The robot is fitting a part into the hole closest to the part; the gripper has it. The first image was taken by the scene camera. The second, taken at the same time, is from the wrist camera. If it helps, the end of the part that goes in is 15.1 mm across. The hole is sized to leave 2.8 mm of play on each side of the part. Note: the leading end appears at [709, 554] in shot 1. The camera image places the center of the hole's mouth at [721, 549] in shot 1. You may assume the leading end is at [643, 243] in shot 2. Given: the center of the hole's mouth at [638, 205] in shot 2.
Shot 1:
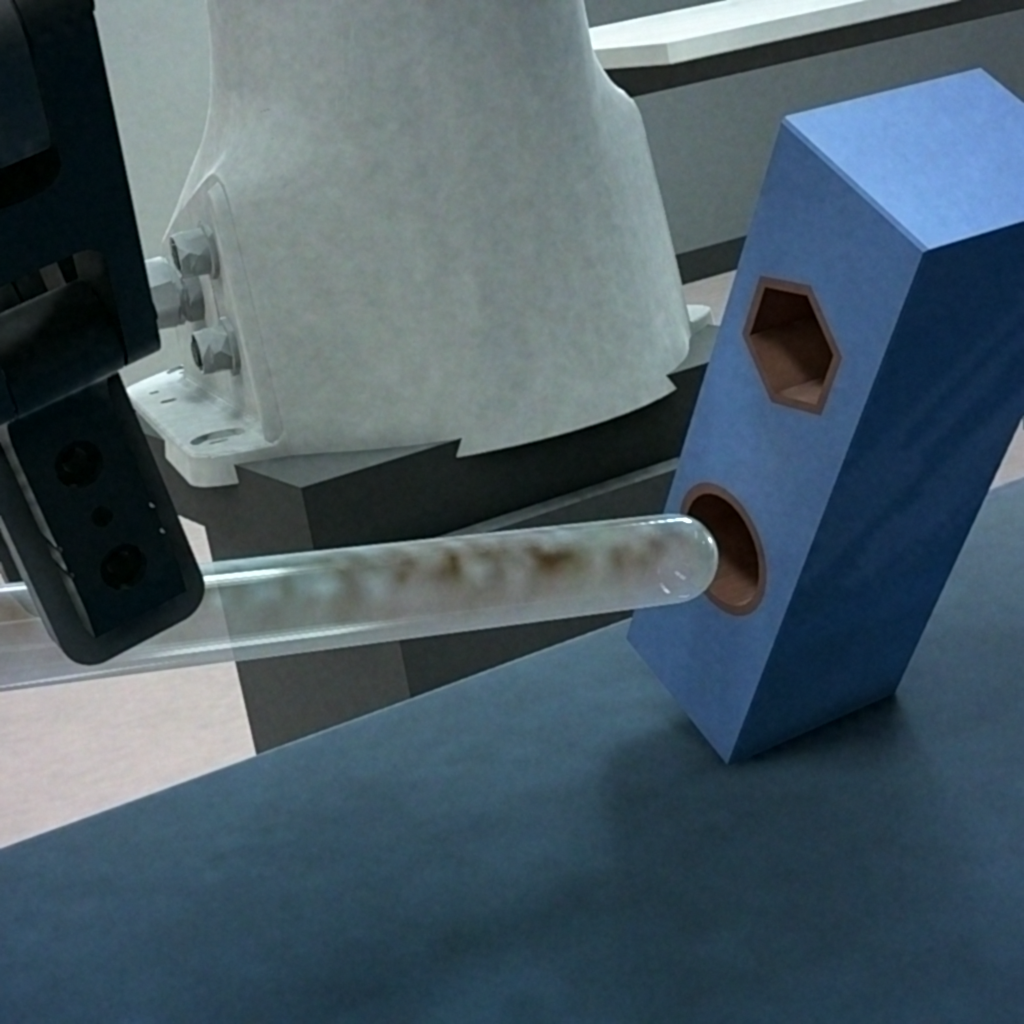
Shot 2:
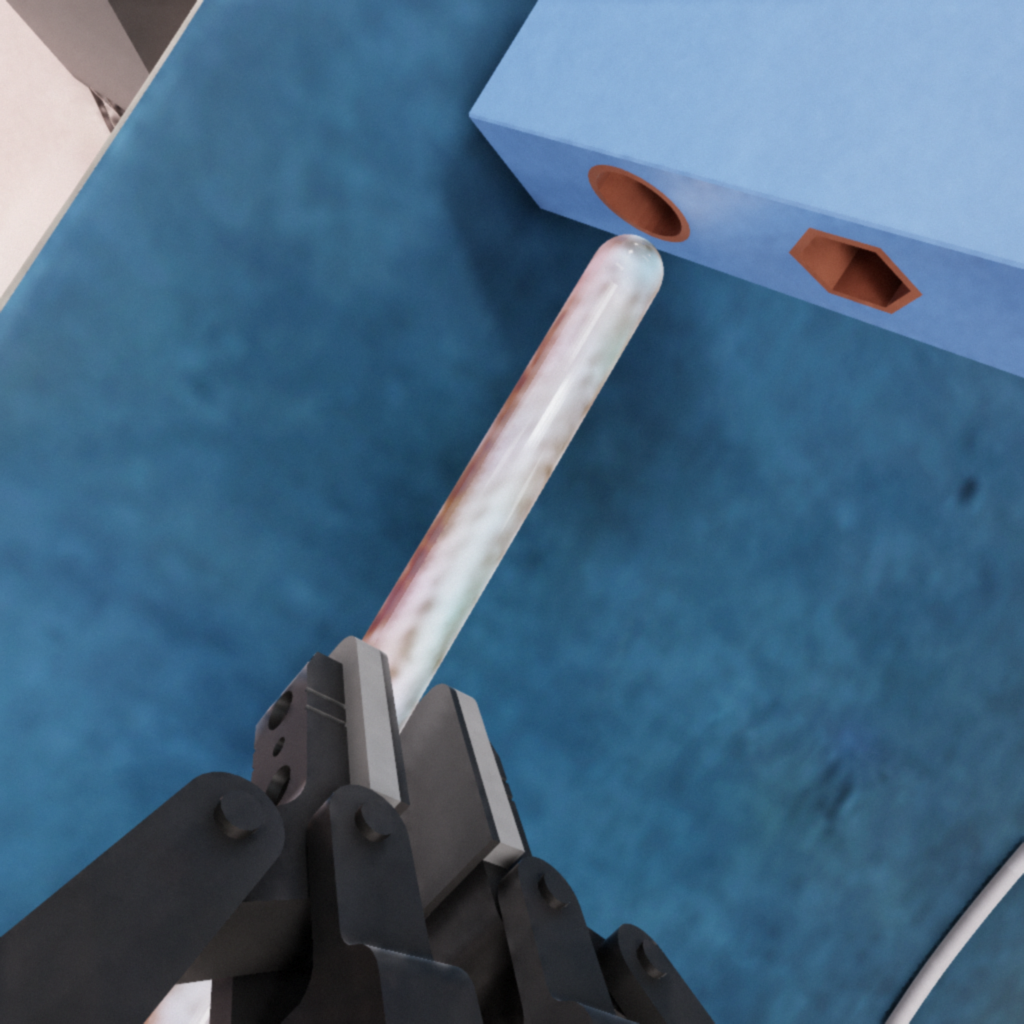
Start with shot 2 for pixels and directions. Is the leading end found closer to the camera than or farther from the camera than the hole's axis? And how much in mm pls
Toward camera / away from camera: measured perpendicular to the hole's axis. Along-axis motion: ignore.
0.3 mm closer

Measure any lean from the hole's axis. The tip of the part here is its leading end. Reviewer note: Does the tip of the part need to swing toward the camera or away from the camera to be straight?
The tip needs to swing 11° toward the camera.
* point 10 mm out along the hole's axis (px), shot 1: [676, 566]
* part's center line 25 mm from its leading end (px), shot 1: [585, 568]
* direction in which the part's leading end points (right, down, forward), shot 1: [0.87, -0.09, 0.48]
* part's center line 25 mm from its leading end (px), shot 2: [585, 342]
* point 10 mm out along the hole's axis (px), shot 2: [612, 246]
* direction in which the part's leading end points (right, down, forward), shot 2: [0.50, -0.85, 0.14]
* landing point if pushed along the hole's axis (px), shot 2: [659, 218]
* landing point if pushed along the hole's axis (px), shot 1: [737, 543]
